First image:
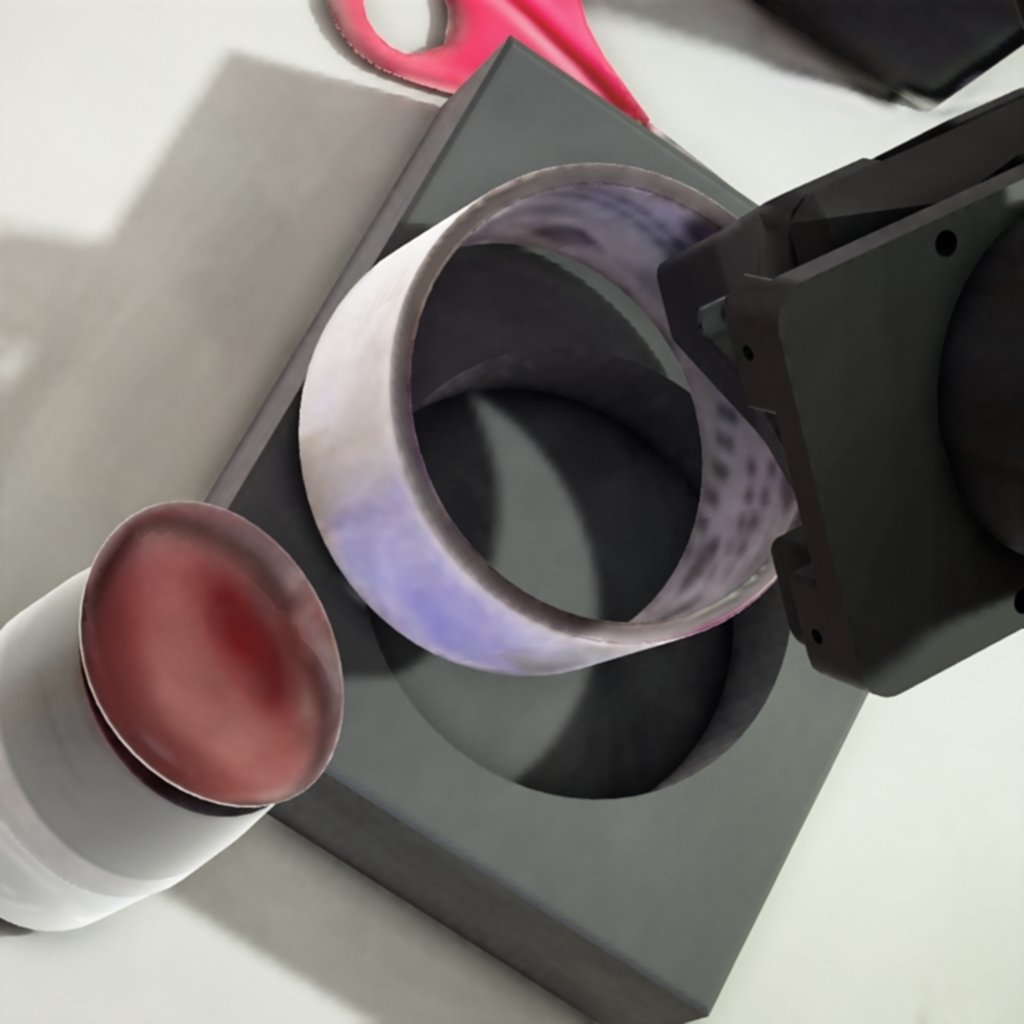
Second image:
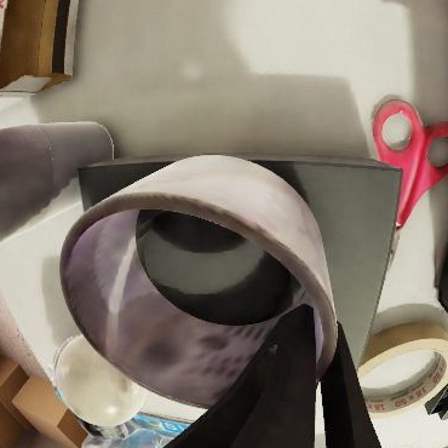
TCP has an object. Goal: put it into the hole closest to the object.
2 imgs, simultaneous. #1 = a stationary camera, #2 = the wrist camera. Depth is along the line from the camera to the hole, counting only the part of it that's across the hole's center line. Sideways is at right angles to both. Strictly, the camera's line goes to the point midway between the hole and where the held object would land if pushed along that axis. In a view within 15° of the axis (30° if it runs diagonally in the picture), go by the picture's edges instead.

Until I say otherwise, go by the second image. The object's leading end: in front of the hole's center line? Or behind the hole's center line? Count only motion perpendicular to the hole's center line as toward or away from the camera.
In front
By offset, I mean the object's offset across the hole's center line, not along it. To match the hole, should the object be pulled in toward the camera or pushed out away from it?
Pushed out
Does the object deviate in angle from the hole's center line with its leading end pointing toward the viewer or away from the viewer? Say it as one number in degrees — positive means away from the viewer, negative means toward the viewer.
-5
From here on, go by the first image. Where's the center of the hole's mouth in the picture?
(581, 570)
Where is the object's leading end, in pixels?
(513, 448)
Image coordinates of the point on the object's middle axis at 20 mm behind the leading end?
(561, 427)
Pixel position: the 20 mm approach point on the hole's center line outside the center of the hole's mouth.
(625, 543)
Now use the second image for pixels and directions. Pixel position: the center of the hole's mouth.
(201, 296)
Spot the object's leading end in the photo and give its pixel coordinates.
(218, 258)
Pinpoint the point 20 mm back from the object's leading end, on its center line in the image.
(204, 289)
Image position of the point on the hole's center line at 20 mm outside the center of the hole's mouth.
(188, 324)
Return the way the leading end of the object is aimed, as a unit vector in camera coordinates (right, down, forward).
[0.09, -0.42, 0.90]
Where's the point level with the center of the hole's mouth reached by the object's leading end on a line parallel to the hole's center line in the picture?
(220, 253)
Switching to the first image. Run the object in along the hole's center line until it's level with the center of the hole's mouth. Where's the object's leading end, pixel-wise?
(504, 455)
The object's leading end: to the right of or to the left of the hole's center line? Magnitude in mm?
14.3 mm left
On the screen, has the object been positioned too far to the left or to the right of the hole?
It has been positioned too far to the left.
